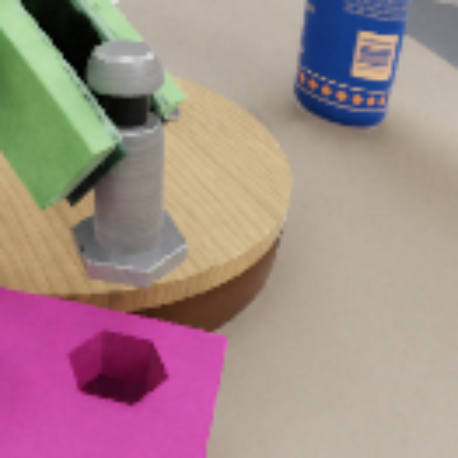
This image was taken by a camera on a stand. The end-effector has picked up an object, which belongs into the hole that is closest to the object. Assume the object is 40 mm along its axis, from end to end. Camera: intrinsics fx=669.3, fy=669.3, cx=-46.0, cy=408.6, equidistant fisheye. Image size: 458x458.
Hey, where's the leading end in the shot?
(128, 254)
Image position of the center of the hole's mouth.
(117, 365)
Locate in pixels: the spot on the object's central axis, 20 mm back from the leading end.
(128, 161)
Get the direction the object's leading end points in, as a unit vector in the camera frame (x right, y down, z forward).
[0.17, 0.63, 0.76]
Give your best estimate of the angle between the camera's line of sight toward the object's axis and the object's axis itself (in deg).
52
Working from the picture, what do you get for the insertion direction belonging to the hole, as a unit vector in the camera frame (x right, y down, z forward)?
[0.10, 0.64, 0.76]
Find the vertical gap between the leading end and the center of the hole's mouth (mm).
29.7
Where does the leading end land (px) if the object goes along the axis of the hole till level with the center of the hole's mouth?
(118, 366)
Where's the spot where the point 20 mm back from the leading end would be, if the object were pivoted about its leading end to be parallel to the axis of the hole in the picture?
(135, 160)
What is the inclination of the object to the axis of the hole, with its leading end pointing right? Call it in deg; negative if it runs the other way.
3
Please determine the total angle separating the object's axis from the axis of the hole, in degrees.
4
